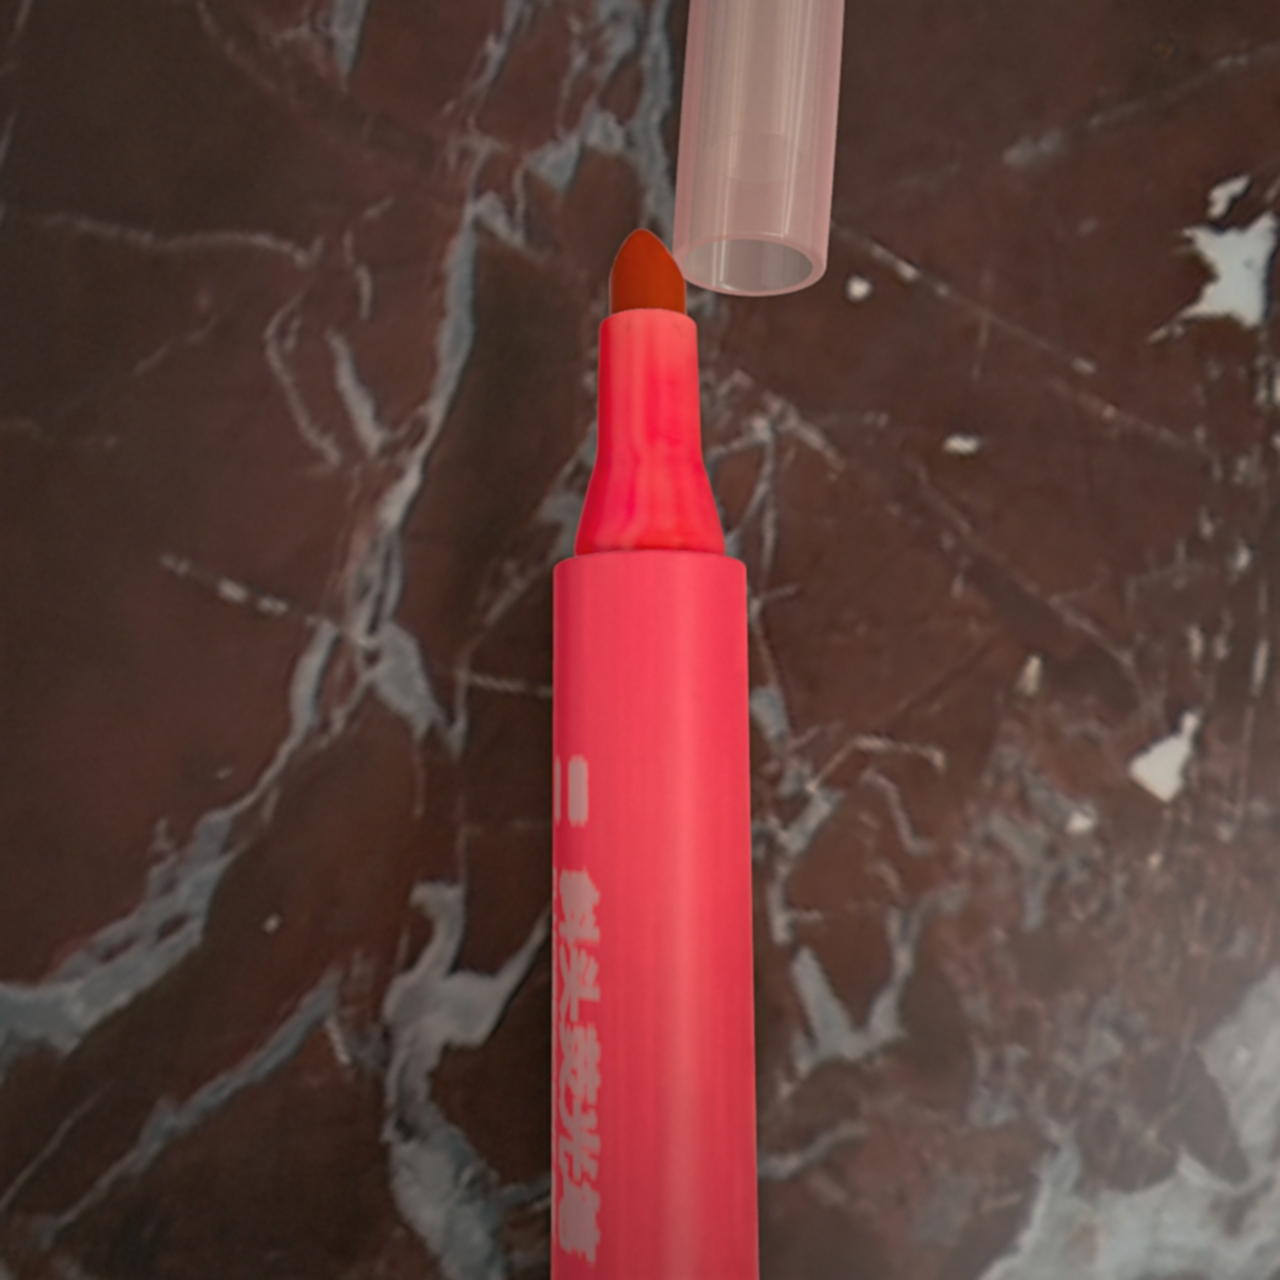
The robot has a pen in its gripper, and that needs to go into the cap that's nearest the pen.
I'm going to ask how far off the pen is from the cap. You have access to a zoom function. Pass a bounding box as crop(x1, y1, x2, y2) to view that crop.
crop(240, 0, 990, 750)
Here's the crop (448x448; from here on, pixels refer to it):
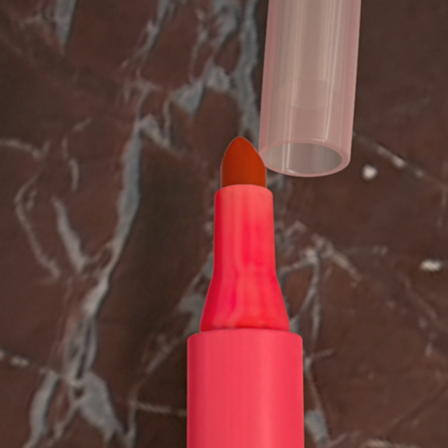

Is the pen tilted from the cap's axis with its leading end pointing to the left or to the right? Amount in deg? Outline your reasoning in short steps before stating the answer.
Leading end at [243, 143]
30 mm back along its center line: [244, 367]
If it were straight, that would be at [225, 367]
The difference has a component of 19.2 px to the right
At about 7.77 px/mm, that's 19.2 / 7.77 = 2.5 mm
Its rear end leans asin(2.5 / 30) = 5° that way, so its leading end points to the left
So: left, 5 degrees

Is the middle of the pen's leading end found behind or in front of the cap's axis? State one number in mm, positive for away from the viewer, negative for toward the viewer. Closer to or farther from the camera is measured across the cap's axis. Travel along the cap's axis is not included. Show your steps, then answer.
Leading end at [243, 143], cap at [303, 159]
Gap along the axis ≈ 5.4 mm
Pushed straight in, it lands at [246, 105]
Its miss has a component of 50.1 px toward the viewer
Scale that way ≈ 3.05 px/mm
Offset = 50.1 / 3.05 = 16.4 mm
So: -16.4

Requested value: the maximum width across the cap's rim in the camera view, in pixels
72 px

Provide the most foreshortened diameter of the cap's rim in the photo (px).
30 px

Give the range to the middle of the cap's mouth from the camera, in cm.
11.9 cm

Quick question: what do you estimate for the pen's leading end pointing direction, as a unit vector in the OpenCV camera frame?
[-0.01, -0.99, 0.11]

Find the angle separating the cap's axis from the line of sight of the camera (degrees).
67 degrees

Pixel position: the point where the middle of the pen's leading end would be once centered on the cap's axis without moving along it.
[301, 192]
